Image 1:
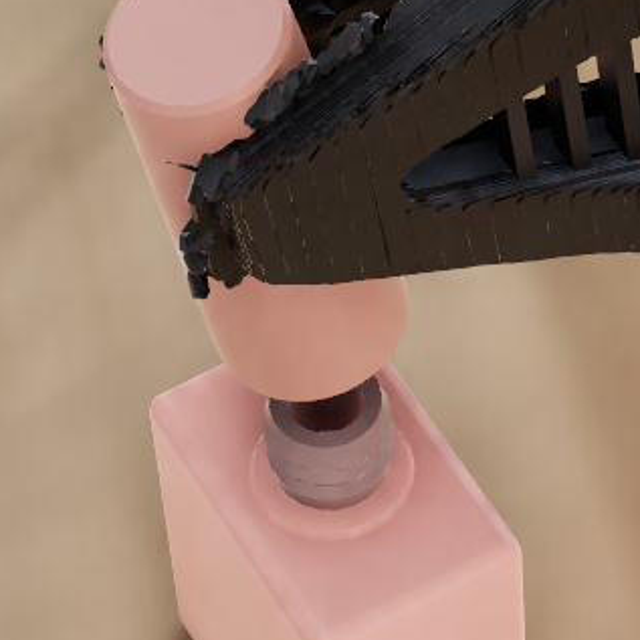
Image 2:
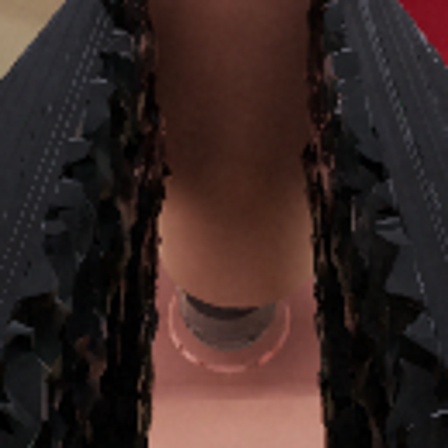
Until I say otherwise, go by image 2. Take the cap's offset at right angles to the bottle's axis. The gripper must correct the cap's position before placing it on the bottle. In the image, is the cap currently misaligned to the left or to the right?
To the right
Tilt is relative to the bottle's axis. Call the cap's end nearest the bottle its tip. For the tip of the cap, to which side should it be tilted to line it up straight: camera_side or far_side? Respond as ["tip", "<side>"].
["tip", "far_side"]
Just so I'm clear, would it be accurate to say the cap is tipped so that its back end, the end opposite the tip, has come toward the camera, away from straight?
No
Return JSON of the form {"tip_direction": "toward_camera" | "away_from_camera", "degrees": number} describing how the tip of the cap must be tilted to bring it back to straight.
{"tip_direction": "away_from_camera", "degrees": 9.8}
